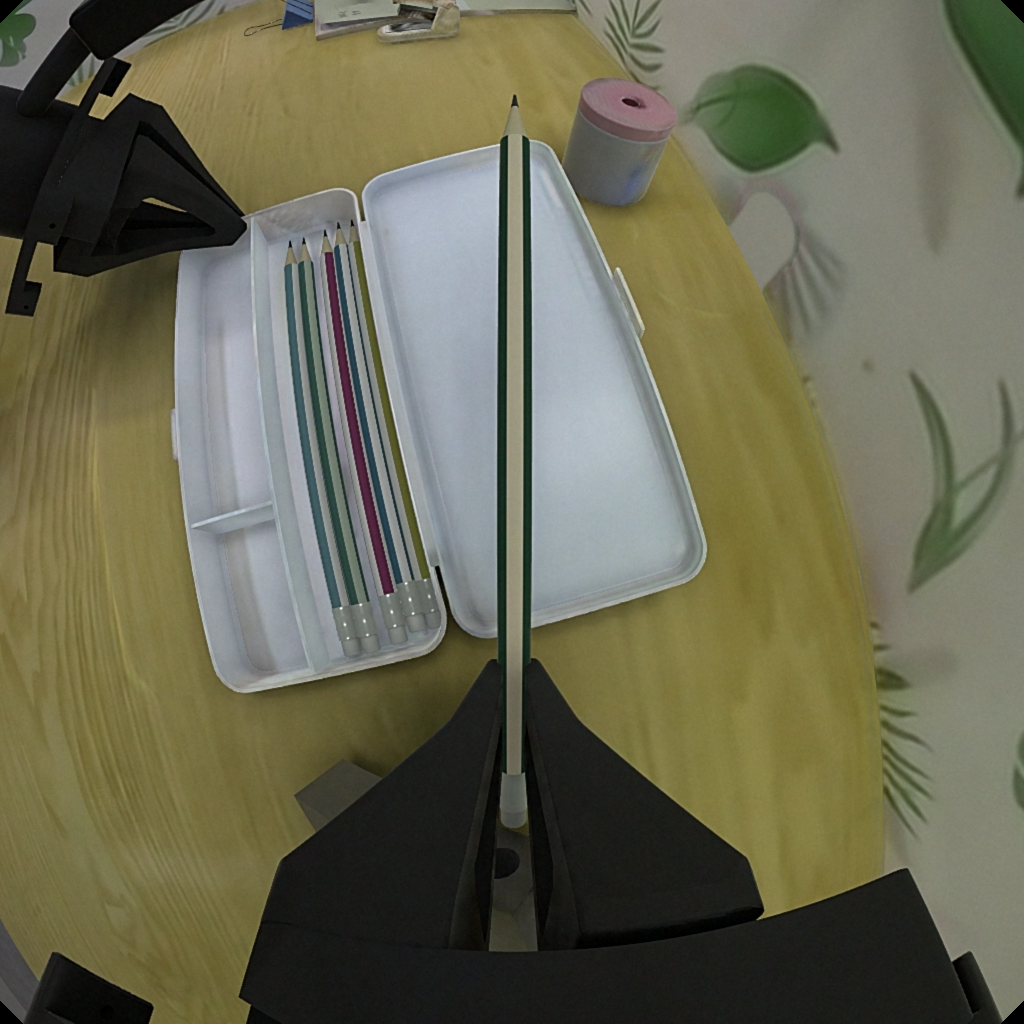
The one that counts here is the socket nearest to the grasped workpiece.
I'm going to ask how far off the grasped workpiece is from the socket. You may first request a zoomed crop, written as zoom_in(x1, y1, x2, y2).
zoom_in(420, 730, 640, 950)
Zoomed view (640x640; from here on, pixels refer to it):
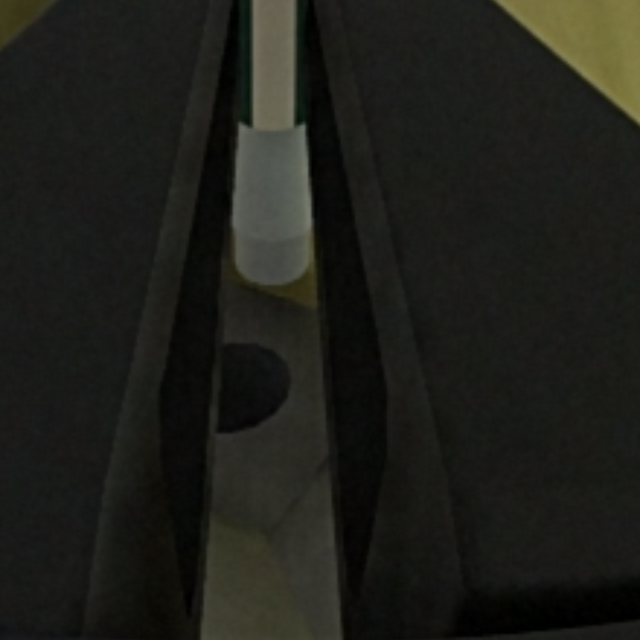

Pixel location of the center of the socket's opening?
(230, 387)

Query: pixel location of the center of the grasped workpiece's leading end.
(271, 267)

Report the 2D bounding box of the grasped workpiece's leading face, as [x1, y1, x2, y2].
[235, 245, 308, 289]

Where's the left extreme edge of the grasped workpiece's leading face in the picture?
(235, 272)

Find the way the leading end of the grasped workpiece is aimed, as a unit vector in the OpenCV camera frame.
[0.00, 1.00, 0.07]

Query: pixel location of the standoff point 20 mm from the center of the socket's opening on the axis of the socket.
(172, 240)

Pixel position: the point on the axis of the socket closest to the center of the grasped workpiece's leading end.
(226, 375)

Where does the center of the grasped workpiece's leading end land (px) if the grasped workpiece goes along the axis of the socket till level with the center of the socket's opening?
(275, 278)

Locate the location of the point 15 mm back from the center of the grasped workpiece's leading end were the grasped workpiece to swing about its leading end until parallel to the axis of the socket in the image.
(235, 155)

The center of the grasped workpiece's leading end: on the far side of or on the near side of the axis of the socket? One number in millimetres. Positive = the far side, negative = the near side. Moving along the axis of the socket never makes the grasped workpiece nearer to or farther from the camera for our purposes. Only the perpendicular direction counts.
11

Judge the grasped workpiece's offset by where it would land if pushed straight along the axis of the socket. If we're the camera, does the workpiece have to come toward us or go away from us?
toward us

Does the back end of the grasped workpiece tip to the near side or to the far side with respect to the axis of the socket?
Far side

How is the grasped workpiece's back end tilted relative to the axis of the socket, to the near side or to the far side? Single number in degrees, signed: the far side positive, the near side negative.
4
